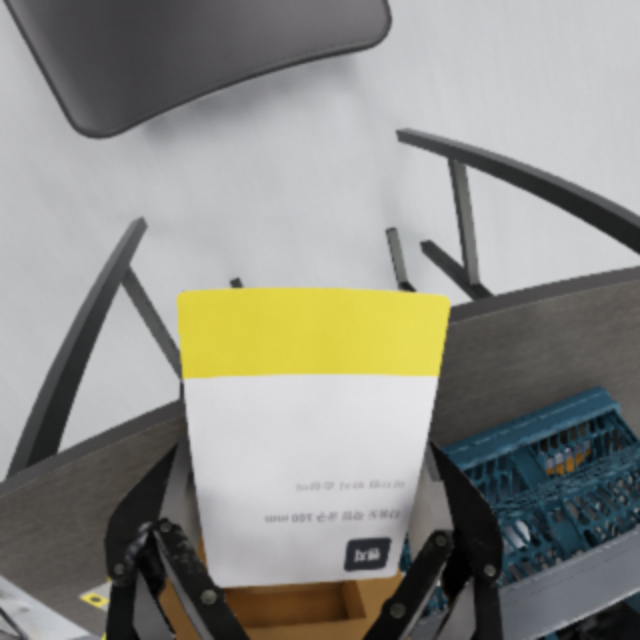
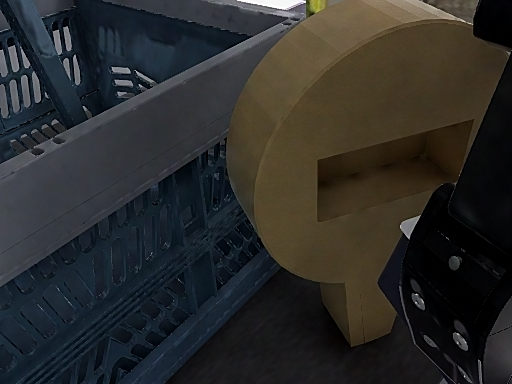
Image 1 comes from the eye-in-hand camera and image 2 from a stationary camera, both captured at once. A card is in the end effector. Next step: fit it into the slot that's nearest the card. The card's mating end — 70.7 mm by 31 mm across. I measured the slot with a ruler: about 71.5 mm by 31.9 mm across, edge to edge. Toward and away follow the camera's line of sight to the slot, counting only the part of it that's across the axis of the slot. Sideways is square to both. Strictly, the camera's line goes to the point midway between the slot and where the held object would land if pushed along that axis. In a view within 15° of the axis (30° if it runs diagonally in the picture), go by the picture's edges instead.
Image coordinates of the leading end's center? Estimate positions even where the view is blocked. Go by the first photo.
x=300, y=555
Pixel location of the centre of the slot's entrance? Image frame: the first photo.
x=288, y=595
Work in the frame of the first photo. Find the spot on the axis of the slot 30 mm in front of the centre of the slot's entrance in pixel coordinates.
x=297, y=562
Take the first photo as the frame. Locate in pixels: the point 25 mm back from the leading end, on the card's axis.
x=302, y=506
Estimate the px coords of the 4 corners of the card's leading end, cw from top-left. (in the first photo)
x=215, y=533, x=377, y=526, x=394, y=577, x=211, y=587
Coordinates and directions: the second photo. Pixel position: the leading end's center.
x=464, y=222
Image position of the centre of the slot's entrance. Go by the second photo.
x=394, y=171
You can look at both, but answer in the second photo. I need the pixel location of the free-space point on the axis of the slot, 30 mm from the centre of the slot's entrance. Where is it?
x=440, y=213
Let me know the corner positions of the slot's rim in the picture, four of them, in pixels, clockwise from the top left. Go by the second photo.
x=317, y=159, x=474, y=118, x=459, y=181, x=315, y=223
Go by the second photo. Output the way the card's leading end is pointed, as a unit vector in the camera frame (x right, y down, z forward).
[-0.43, -0.69, 0.59]
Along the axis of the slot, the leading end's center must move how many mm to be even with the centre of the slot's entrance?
41.5 mm
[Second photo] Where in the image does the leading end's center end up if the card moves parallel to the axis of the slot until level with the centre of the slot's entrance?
x=397, y=162
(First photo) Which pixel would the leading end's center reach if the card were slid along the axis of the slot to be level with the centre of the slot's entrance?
x=288, y=603
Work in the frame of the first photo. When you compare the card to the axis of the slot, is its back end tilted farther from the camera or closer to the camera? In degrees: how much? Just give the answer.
10° farther
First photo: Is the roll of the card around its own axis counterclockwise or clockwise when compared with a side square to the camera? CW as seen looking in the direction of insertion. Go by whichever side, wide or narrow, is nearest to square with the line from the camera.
counterclockwise
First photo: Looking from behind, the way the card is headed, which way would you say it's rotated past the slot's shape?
Clockwise.
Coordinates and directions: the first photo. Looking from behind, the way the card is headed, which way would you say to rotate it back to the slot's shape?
Counterclockwise.
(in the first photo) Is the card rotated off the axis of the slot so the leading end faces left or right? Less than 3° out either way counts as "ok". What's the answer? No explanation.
right
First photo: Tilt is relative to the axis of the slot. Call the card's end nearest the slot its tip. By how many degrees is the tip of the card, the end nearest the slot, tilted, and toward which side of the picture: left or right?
8° to the right
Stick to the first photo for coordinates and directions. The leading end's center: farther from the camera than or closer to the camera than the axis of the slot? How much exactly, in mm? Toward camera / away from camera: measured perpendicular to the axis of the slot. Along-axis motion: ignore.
4.2 mm closer
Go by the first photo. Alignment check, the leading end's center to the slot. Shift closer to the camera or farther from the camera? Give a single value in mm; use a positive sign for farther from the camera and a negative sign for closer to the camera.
4.2
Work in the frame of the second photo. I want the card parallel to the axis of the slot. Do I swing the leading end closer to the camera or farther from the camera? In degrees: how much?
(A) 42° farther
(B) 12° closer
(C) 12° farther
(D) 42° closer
C
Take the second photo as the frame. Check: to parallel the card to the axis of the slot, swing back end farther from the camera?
no
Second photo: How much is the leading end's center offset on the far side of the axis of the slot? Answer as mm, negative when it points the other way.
-2.6
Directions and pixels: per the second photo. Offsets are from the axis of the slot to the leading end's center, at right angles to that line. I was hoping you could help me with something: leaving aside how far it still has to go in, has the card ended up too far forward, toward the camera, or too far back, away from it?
forward
